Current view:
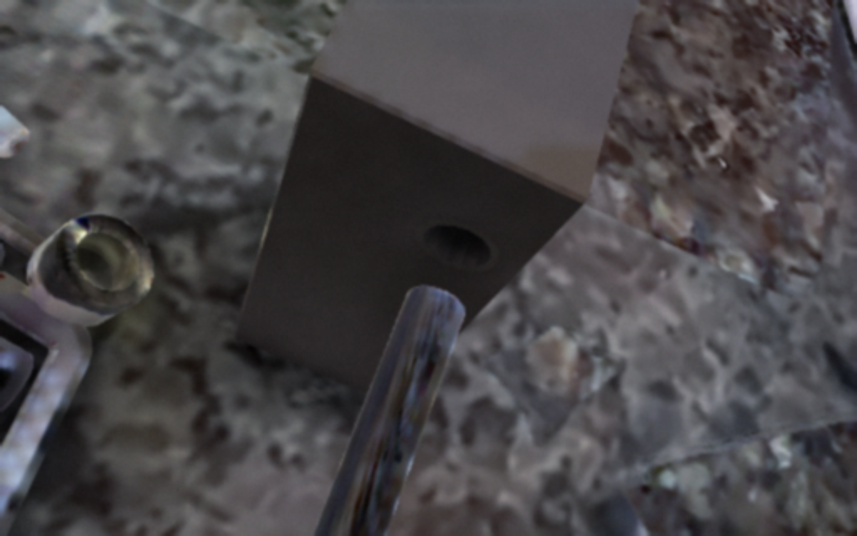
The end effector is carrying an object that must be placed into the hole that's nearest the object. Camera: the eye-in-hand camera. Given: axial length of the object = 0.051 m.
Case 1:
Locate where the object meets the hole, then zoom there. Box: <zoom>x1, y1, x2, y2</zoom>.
<zoom>290, 126, 700, 536</zoom>
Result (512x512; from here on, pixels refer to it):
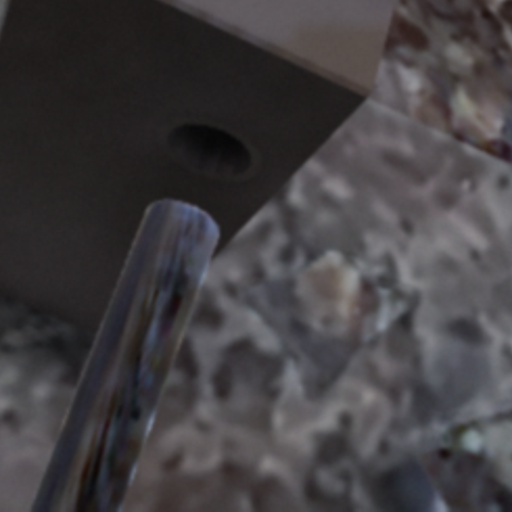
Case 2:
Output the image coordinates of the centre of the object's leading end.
x=185, y=216
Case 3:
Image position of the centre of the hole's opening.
x=208, y=151
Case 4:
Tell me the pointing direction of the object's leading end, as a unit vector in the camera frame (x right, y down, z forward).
[0.33, -0.85, 0.41]
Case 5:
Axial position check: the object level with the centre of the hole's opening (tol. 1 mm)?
no
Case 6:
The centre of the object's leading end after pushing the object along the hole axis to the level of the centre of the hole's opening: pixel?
x=203, y=163
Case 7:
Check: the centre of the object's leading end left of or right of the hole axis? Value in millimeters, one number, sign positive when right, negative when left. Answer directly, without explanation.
-0.1
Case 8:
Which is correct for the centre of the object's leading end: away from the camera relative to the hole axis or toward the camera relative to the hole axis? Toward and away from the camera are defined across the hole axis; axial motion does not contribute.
away
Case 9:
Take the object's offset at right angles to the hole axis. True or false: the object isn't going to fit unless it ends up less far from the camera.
True
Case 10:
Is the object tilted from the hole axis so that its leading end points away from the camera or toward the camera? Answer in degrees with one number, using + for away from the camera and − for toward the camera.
-6.0
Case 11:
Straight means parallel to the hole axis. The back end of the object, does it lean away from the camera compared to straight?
Yes
